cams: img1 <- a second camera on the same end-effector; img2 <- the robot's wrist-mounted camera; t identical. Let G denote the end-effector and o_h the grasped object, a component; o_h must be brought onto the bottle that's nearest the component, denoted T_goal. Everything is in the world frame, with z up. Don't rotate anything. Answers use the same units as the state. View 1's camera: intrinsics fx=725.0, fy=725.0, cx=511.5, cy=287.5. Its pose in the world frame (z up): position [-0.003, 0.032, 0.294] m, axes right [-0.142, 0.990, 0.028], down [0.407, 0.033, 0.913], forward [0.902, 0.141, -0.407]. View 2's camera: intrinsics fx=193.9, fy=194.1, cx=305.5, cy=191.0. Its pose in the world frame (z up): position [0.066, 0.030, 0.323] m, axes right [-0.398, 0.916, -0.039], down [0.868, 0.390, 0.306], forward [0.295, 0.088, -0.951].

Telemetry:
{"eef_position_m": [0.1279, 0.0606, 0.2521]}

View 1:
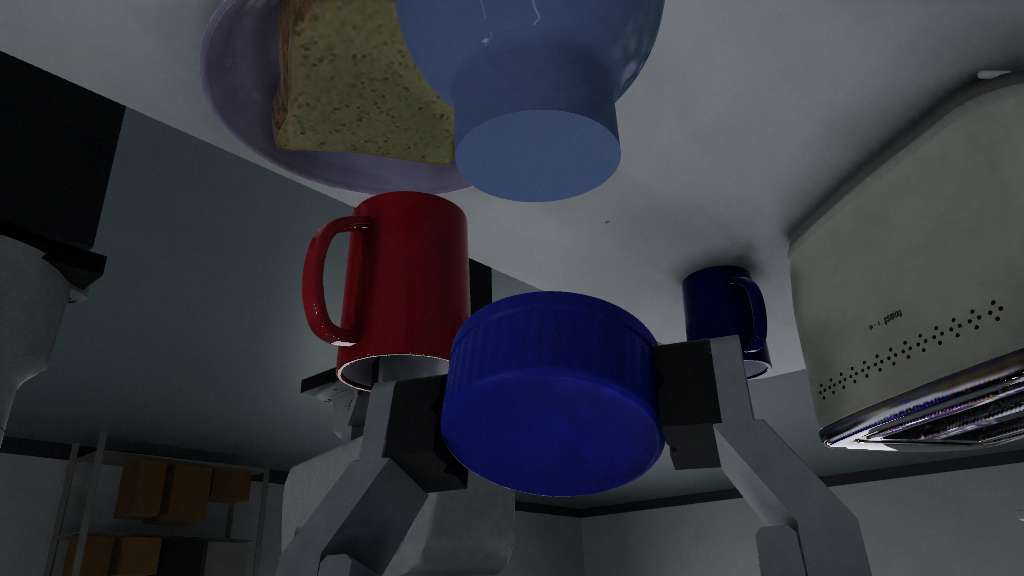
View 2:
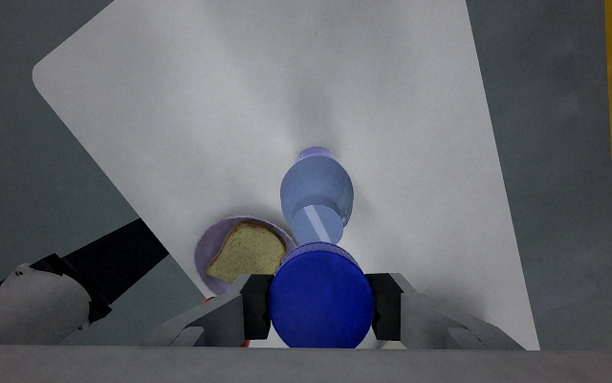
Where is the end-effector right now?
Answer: [0.1279, 0.0606, 0.2521]
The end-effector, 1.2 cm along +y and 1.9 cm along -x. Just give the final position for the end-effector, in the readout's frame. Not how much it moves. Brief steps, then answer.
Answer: Now at [0.1279, 0.0606, 0.2521]
Move by [-0.0190, 0.0120, 0.0000]
x: 0.1279 - 0.0190 = 0.1089
y: 0.0606 + 0.0120 = 0.0726
z: 0.2521 + 0.0000 = 0.2521
So: [0.1089, 0.0726, 0.2521]
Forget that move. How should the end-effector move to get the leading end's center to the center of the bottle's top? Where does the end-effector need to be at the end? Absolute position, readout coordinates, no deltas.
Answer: [0.1225, 0.0582, 0.2091]
